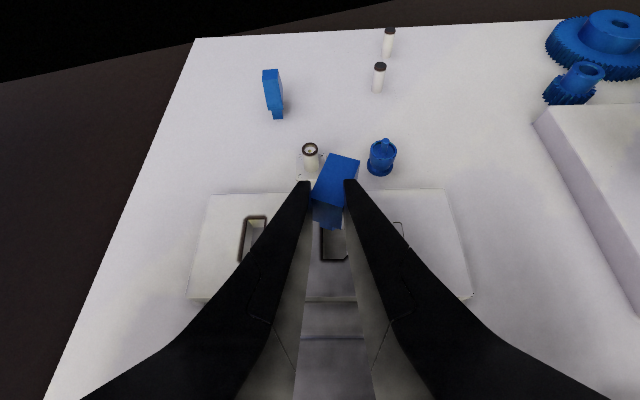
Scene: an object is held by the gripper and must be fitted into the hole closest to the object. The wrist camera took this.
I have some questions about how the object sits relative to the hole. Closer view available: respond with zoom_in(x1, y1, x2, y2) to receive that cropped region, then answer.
zoom_in(280, 150, 400, 270)
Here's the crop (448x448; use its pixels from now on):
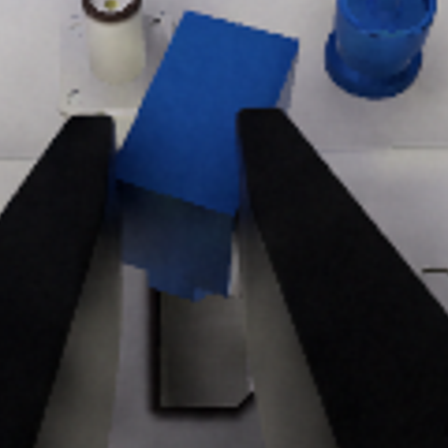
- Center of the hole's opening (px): (205, 324)
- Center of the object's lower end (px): (204, 235)
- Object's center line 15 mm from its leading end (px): (205, 168)
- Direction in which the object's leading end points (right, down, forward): [0.04, 0.51, 0.86]
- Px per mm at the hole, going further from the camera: 7.9
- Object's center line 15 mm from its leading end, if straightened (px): (204, 171)
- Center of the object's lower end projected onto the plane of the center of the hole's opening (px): (204, 261)
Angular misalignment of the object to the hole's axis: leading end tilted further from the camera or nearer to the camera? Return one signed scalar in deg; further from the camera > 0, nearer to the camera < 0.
-1.6
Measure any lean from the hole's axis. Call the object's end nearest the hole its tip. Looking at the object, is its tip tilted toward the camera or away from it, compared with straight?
toward
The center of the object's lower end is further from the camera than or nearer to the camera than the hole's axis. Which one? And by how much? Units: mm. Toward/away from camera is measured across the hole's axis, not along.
8.3 mm further
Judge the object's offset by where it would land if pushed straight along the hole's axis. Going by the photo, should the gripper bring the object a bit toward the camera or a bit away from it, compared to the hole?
A bit toward the camera, 8.3 mm.
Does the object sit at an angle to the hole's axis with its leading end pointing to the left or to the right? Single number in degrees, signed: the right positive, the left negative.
-0.4
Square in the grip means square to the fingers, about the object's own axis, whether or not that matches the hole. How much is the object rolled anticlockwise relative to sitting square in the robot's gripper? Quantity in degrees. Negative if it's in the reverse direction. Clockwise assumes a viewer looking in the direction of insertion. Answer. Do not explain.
-21.7
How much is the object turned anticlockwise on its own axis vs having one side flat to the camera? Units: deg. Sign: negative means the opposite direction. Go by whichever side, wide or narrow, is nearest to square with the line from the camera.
-18.4
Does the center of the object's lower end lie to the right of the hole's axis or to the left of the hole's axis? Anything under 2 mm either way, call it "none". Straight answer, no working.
none
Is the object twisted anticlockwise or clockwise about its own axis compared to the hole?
Clockwise
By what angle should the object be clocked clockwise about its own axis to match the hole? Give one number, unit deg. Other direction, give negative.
-21.4
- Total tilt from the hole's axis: 1.7°
